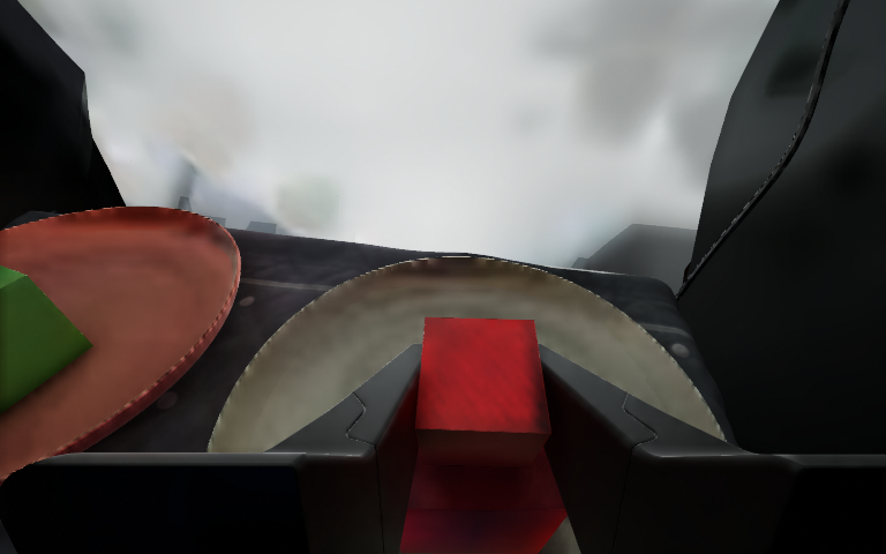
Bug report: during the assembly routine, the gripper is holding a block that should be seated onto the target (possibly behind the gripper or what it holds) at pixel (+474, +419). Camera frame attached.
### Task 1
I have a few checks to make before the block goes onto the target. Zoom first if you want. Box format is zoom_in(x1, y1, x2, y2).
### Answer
zoom_in(340, 204, 690, 554)
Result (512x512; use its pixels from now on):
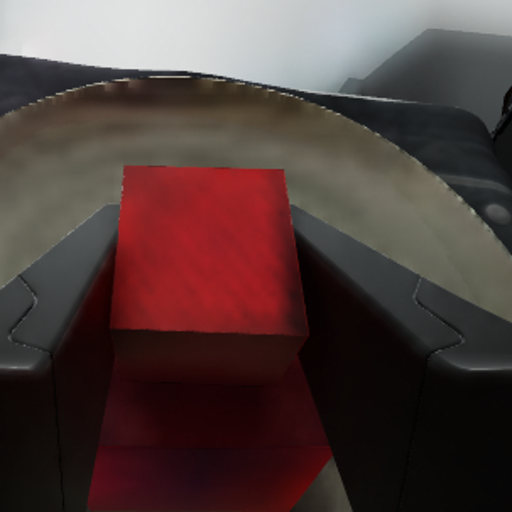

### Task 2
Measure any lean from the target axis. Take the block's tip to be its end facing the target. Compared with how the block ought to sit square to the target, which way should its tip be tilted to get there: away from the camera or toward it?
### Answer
Toward it

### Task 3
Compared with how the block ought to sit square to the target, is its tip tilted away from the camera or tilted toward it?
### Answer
Away from the camera

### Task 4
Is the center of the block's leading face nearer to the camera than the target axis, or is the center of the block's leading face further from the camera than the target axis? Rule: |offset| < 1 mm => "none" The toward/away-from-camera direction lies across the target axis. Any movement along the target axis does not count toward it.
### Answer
none

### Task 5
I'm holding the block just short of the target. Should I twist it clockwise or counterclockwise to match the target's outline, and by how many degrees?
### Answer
Counterclockwise, 2 degrees.

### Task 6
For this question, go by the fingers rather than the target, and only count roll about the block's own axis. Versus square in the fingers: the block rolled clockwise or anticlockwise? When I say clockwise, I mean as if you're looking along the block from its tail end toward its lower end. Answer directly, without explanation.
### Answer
clockwise

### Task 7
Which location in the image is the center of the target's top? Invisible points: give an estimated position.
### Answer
(196, 315)

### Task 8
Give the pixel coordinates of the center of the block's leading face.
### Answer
(196, 306)

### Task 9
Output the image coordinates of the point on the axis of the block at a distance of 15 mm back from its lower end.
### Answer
(200, 276)

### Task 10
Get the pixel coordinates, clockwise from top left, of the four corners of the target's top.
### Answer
(91, 217), (288, 219), (342, 449), (68, 448)

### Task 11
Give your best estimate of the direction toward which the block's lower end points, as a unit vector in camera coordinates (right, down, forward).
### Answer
[0.01, 0.66, 0.75]

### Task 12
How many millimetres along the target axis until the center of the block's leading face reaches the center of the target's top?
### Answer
4.3 mm

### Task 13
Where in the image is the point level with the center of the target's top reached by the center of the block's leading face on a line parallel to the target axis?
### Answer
(195, 316)

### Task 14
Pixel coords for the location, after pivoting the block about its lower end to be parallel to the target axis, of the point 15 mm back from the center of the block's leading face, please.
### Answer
(202, 268)

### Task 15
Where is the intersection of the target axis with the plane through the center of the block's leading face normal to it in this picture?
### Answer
(198, 305)
